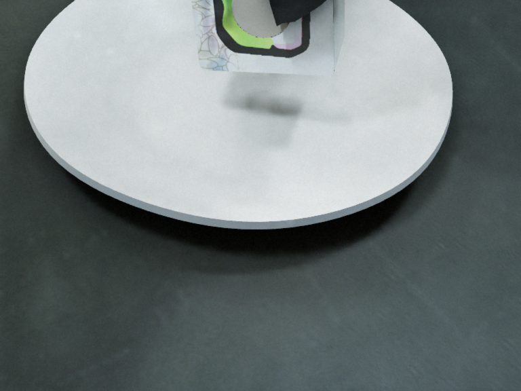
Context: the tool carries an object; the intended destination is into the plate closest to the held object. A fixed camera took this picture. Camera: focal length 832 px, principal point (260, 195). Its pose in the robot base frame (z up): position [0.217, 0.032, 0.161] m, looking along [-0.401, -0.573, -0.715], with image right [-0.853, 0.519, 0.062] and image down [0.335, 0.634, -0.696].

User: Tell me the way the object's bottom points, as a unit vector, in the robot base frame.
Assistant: [-0.03, 0.19, -0.98]
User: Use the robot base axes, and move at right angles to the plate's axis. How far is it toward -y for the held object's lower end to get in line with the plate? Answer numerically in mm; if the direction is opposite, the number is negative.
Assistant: +5.1
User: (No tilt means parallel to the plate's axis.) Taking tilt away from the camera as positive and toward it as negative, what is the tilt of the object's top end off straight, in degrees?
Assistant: +8°
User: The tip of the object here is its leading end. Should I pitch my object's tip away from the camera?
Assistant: Yes.
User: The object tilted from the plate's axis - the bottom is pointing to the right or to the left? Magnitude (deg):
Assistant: Right, 8 deg
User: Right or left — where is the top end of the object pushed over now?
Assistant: It is pushed over to the left.
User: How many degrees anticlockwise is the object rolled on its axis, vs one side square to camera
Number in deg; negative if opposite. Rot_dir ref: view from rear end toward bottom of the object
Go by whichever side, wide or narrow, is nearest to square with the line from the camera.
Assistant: -13
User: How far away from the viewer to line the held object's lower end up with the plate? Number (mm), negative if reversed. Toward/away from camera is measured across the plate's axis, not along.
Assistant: +0.4
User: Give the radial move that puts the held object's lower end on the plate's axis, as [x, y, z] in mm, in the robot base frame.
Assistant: [7.0, -5.1, 0.0]
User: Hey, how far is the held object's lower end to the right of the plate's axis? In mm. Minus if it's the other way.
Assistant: +8.7
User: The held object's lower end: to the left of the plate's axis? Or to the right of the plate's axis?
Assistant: Right
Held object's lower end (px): (273, 54)
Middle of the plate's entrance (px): (242, 66)
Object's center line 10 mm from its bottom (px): (271, 22)
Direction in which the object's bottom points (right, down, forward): [0.07, 0.80, 0.60]
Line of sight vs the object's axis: 62 deg
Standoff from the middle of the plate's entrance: 5.3 mm
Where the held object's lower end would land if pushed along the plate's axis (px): (272, 69)
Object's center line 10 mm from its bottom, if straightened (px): (276, 25)
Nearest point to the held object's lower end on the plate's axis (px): (243, 51)
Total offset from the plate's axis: 8.7 mm
